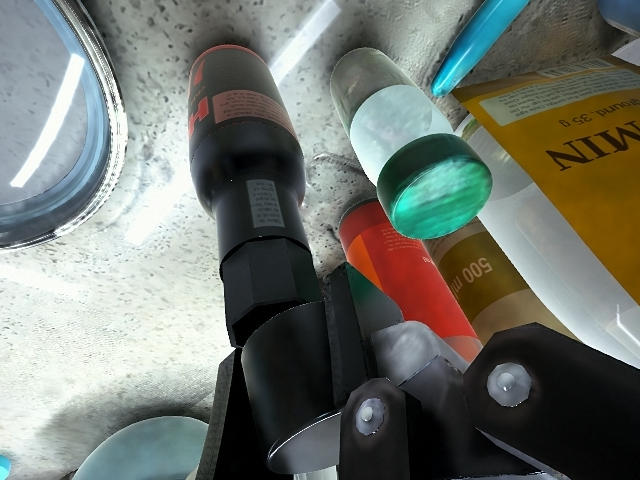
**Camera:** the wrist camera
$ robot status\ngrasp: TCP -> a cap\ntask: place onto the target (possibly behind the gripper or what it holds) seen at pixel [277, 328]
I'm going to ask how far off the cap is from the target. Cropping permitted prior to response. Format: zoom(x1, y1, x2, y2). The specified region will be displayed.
zoom(170, 200, 450, 480)
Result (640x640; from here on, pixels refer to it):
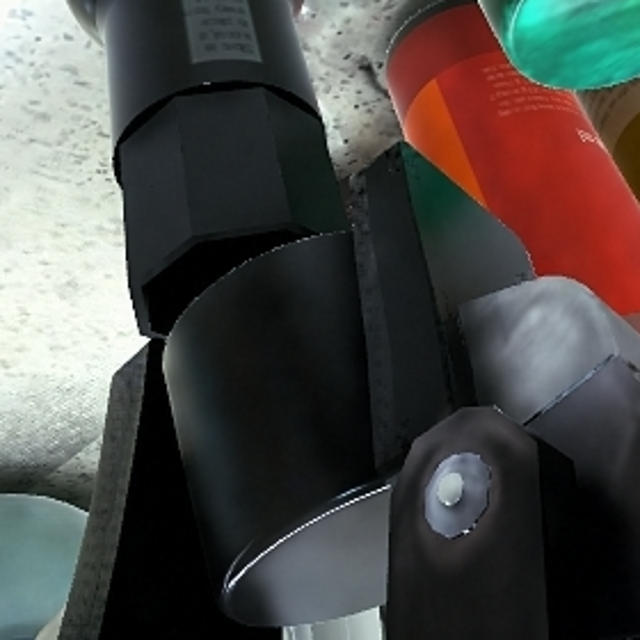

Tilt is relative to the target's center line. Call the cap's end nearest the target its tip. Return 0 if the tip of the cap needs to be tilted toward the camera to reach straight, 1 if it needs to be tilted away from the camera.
0

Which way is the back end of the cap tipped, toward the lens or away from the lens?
Toward the lens

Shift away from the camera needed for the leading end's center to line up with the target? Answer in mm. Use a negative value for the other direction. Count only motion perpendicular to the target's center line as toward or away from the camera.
4.1

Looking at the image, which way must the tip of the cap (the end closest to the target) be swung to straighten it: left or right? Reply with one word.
right

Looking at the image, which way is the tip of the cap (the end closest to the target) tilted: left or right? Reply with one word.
left
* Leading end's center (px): (310, 327)
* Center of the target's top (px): (245, 293)
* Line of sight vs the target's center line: 58 deg
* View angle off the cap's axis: 60 deg
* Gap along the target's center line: 8.7 mm
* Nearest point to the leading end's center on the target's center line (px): (256, 357)
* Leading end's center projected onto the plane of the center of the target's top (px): (297, 263)
